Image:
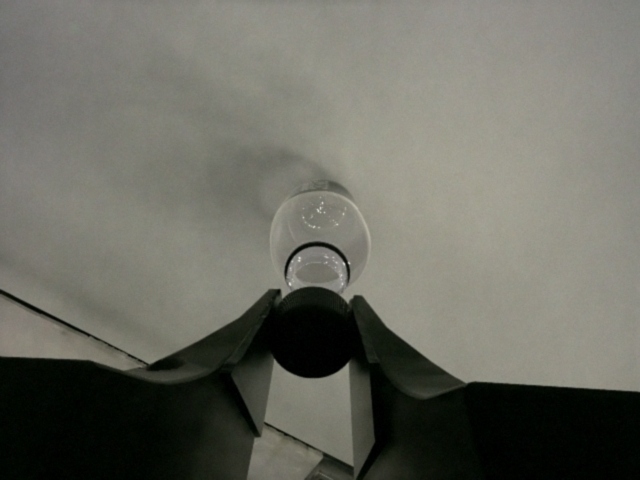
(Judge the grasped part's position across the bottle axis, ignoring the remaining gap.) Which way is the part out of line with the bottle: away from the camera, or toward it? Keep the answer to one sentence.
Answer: It is out of line away from the camera.
